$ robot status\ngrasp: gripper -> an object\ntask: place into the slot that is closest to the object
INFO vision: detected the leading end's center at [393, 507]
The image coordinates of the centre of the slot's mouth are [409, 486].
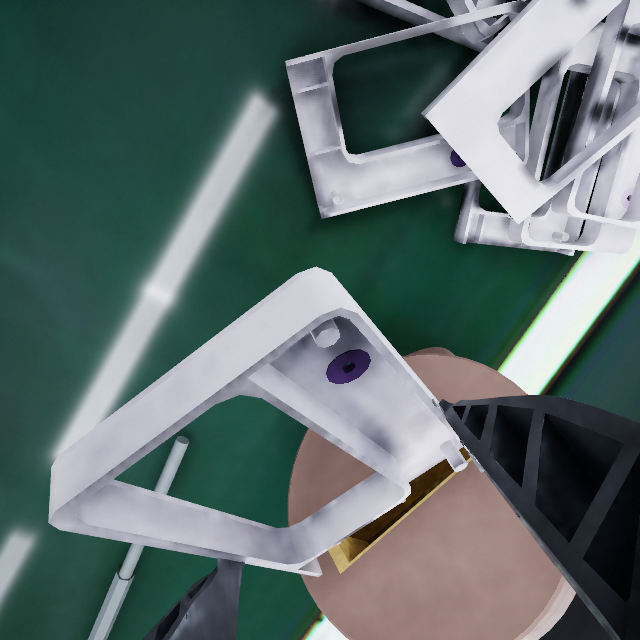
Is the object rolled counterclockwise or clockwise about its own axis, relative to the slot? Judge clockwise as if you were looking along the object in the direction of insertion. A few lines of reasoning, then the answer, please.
Across its leading end, its midline runs from [312, 559] to [479, 452]
Matched to the slot, that would run from [317, 572] to [470, 441]
So it's rolled about 8° clockwise
=> Clockwise

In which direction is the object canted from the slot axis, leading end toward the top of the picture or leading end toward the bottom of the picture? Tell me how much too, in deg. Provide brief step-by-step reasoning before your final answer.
Leading end at [393, 507]
50 mm back along its center line: [313, 465]
If it were straight, that would be at [311, 470]
The difference has a component of 5.1 px toward the top of the picture
At about 4.42 px/mm, that's 5.1 / 4.42 = 1.2 mm
Its back end leans asin(1.2 / 50) = 1° that way, so its leading end points toward the bottom of the picture
=> 1 degree down

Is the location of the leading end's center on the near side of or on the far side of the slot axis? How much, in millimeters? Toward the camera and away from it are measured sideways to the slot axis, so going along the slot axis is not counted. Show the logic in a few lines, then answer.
Leading end at [393, 507], slot at [409, 486]
Gap along the axis ≈ 13.4 mm
Pushed straight in, it lands at [408, 514]
Its miss has a component of 10.1 px to the near side
Scale that way ≈ 2.87 px/mm
Offset = 10.1 / 2.87 = 3.5 mm
=> 3.5 mm to the near side

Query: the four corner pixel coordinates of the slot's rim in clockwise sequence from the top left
[332, 531], [468, 411], [493, 437], [349, 563]

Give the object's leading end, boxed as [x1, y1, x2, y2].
[307, 437, 489, 576]

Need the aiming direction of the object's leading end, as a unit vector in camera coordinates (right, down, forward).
[0.49, 0.49, 0.72]

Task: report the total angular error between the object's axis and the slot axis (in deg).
1
